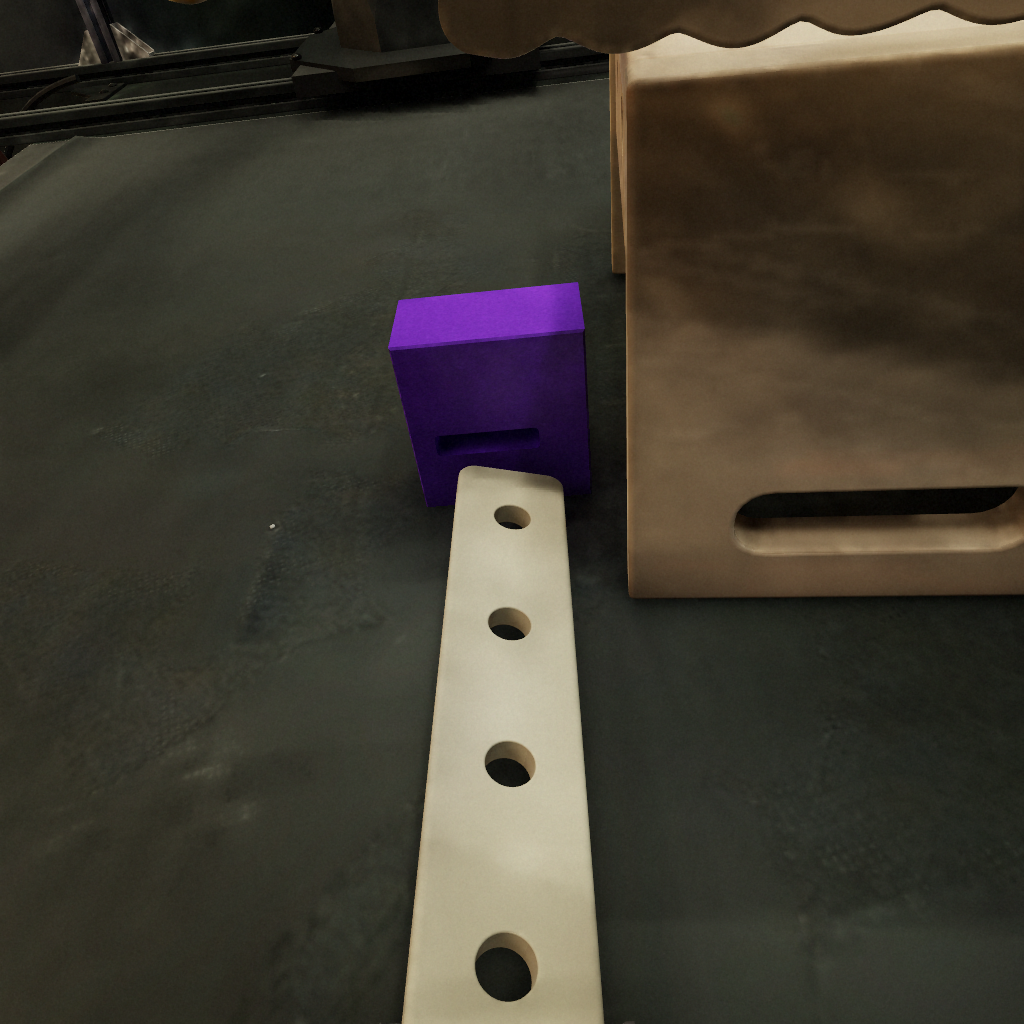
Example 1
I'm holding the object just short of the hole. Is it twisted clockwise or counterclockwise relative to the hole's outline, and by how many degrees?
Clockwise, 15 degrees.
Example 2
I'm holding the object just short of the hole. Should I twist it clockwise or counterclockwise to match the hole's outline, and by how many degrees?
Counterclockwise, 15 degrees.
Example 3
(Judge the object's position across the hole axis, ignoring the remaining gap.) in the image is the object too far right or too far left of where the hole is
too far right
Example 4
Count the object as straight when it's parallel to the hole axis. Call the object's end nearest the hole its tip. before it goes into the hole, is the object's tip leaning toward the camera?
no
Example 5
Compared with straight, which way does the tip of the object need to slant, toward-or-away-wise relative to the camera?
Toward the camera
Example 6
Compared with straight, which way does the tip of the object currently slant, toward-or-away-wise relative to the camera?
Away from the camera
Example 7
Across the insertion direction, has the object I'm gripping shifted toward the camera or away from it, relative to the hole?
It has shifted away from the camera.
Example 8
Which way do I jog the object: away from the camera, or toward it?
toward
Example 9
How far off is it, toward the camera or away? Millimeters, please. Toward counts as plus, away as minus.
-3 mm
